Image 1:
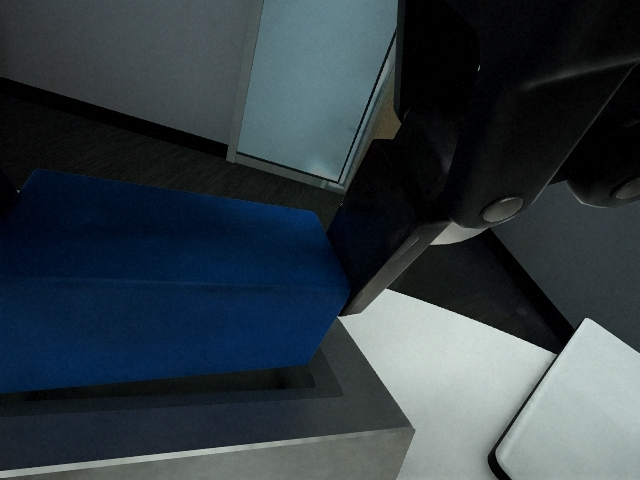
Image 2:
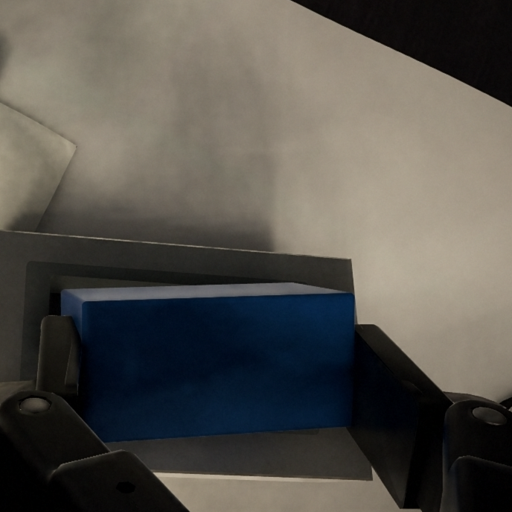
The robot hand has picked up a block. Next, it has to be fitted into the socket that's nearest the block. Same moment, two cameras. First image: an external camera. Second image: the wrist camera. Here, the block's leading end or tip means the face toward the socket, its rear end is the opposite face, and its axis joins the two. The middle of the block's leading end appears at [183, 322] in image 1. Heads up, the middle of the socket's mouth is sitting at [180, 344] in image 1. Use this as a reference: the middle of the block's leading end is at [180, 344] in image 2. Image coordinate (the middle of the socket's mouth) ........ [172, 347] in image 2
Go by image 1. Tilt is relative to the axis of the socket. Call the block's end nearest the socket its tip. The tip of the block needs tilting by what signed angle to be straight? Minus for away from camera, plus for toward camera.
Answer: +21°
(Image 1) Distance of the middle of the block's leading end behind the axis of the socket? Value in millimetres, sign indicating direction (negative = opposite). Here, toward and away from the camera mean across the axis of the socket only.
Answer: 0
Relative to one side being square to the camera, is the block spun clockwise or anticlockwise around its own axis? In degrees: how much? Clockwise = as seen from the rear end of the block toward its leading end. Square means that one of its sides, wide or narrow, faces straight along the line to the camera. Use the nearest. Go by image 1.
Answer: Anticlockwise, 10°
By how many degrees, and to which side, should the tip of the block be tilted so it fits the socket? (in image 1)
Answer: 2° to the right
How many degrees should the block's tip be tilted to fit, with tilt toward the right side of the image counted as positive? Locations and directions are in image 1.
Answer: 2°
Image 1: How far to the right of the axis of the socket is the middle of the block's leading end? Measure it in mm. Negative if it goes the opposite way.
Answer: 0
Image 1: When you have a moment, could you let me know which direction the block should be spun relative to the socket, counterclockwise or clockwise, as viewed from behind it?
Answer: Clockwise
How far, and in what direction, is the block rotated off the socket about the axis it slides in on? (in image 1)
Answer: 6 degrees counterclockwise
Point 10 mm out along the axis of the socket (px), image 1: [185, 309]
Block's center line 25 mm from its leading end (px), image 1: [200, 245]
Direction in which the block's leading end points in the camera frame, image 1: [-0.37, 0.76, 0.54]
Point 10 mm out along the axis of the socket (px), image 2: [183, 339]
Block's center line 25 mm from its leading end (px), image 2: [217, 364]
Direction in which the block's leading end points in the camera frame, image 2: [-0.17, -0.04, 0.98]
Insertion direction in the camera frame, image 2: [-0.16, 0.32, 0.93]
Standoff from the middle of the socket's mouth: 7 mm
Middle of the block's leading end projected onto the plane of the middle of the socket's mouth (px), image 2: [172, 349]
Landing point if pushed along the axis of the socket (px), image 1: [180, 345]
